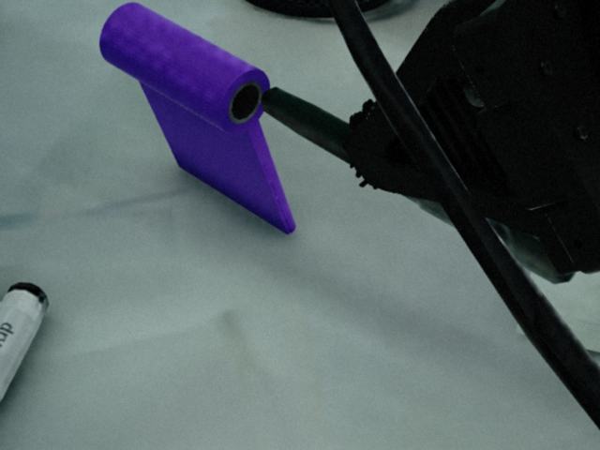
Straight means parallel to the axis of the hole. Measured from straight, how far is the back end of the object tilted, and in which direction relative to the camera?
14°, away from the camera
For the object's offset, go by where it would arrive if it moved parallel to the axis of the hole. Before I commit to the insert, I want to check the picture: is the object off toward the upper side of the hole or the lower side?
It's off toward the upper side in the picture.
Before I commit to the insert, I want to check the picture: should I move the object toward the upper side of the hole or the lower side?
Move it toward the lower side in the picture.
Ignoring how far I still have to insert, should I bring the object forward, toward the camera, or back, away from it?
I should bring it forward.
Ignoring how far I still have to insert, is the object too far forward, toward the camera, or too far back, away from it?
It's too far back.
